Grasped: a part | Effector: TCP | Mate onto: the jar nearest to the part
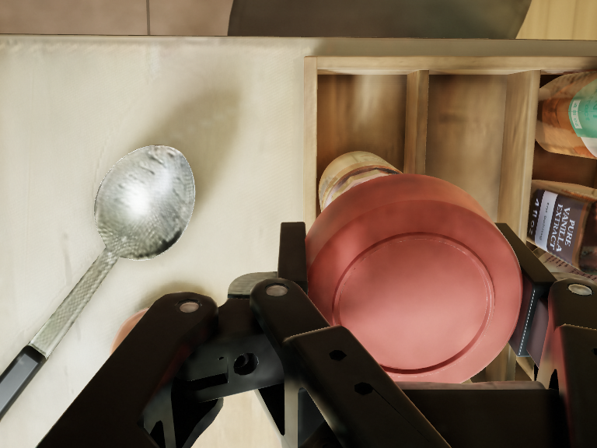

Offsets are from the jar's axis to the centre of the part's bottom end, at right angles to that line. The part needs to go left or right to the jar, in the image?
Right

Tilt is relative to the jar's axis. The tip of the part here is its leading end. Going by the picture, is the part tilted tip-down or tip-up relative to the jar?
tip-up

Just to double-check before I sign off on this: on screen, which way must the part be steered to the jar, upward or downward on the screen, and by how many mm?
Downward, 8.8 mm

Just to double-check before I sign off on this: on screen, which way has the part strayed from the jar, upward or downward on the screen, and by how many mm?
Upward, 8.8 mm
